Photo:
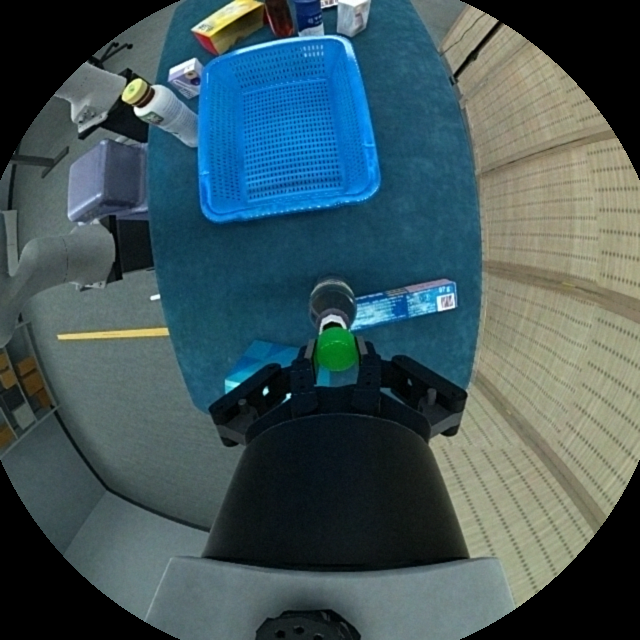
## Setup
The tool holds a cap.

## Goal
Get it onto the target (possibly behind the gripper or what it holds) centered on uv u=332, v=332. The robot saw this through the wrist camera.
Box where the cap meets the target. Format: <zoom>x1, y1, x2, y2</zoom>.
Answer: <zoom>280, 280, 380, 380</zoom>
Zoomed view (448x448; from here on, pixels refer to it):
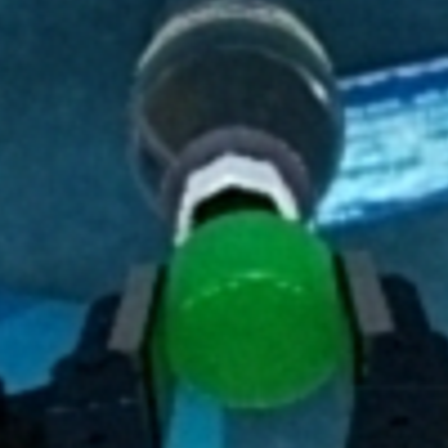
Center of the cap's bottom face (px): [251, 280]
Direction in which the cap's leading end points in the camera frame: [0.02, -0.53, 0.84]
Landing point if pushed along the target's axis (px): [249, 234]
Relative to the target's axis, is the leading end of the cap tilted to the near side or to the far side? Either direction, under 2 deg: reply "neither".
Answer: Near side
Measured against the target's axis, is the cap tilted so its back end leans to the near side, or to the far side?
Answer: Far side
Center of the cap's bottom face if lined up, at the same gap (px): [238, 280]
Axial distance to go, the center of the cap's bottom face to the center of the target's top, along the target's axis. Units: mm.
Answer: Can't tell exactly at this size: about 4 to 27 mm. A closer look would settle it.
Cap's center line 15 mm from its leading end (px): [254, 332]
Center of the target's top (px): [237, 234]
